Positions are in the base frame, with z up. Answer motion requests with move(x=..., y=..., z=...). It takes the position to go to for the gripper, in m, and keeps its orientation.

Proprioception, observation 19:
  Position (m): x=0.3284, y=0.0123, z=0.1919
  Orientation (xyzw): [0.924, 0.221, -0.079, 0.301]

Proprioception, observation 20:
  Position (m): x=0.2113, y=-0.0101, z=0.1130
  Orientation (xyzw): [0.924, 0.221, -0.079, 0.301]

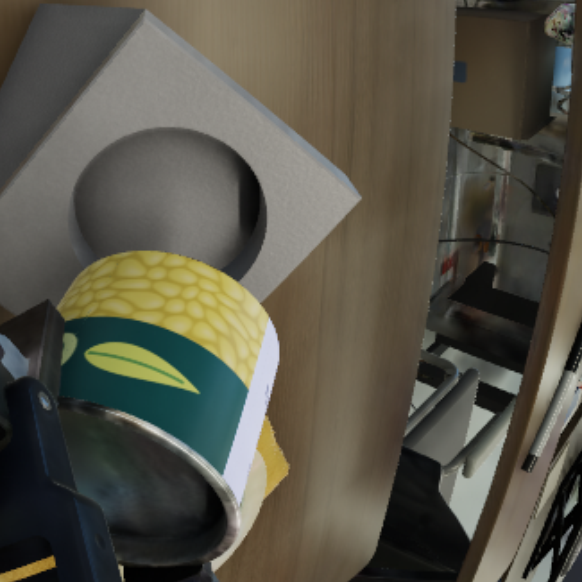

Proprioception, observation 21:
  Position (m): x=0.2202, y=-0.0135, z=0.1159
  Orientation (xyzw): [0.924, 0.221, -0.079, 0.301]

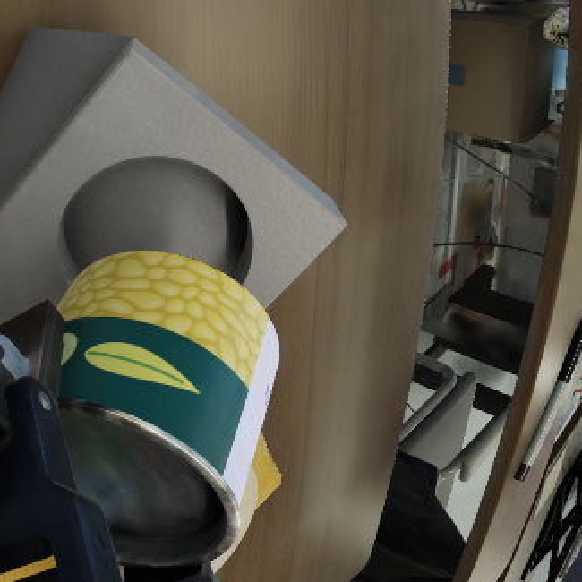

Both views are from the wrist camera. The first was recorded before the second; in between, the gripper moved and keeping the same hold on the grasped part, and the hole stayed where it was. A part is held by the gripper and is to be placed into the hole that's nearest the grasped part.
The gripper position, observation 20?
x=0.2113, y=-0.0101, z=0.1130
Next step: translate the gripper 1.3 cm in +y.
move(x=0.2202, y=-0.0005, z=0.1159)
